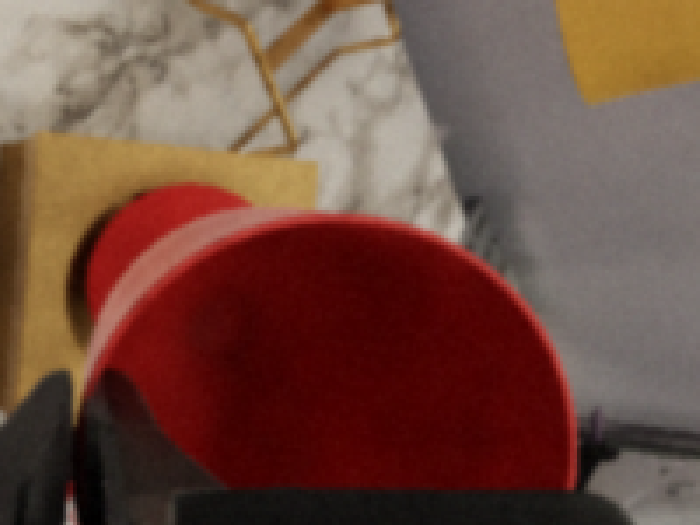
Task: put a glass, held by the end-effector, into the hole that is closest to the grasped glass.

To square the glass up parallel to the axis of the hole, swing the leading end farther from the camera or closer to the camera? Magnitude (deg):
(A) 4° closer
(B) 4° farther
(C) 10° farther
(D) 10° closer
D
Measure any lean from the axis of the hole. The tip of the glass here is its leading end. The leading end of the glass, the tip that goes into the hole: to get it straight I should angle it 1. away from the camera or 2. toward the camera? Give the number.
2
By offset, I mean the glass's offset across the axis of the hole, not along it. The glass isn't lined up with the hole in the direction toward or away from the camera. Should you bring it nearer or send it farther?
Nearer
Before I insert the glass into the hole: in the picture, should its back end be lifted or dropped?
Lifted
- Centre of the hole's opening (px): (168, 292)
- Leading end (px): (188, 284)
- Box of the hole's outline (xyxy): [66, 188, 265, 397]
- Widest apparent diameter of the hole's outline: 209 px
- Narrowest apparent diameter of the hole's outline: 197 px
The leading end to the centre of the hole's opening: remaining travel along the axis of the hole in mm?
Hard to tell from this far: roughly 0 to 16 mm. A closer look would help.
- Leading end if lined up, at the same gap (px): (177, 295)
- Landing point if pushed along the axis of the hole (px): (178, 282)
